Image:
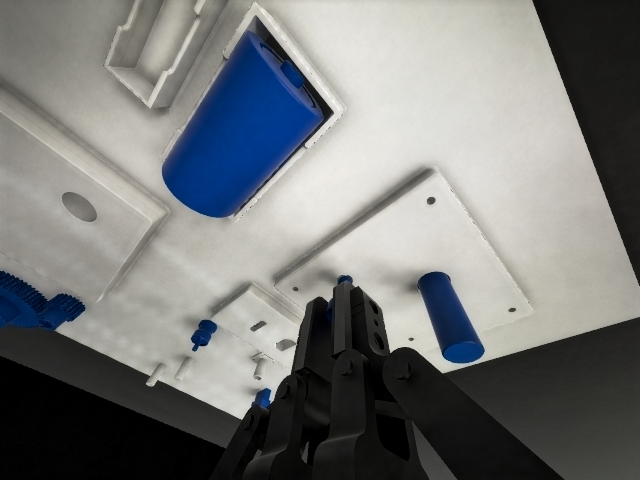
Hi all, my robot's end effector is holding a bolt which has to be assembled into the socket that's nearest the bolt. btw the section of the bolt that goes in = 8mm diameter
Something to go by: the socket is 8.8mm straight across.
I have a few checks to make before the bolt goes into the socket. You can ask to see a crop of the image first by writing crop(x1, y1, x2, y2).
crop(290, 230, 390, 330)
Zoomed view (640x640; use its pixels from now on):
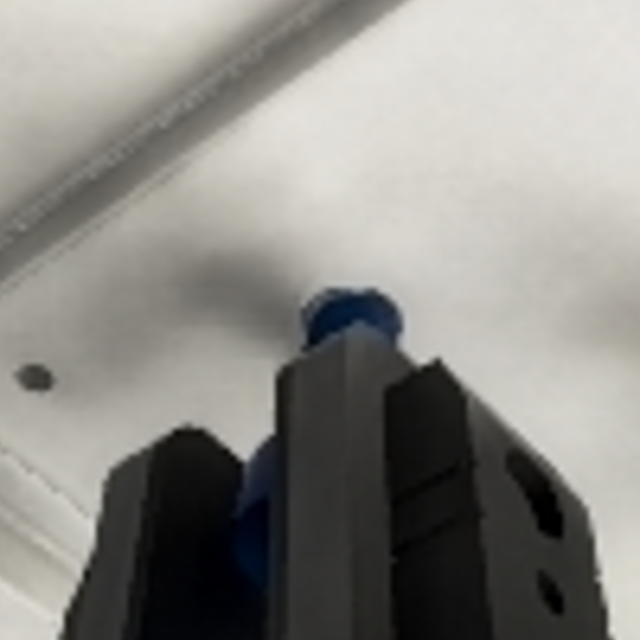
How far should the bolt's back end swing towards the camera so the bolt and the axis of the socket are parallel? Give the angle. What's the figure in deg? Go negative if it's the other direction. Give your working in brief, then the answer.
If it were straight, the bolt would be seen about 44° from end-on
It's seen about 36° from end-on
Its back end leans 44 - 36 = 8° closer to the camera, so its leading end points farther from the camera
Final answer: -8
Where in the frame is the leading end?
(353, 331)
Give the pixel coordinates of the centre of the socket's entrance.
(351, 323)
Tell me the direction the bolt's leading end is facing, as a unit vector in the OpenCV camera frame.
[0.20, -0.43, 0.88]
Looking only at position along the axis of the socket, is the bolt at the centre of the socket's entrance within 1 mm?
yes
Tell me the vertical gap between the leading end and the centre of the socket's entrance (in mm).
0.9 mm
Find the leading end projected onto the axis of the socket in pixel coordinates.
(351, 330)
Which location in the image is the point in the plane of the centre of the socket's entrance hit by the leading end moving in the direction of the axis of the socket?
(353, 324)
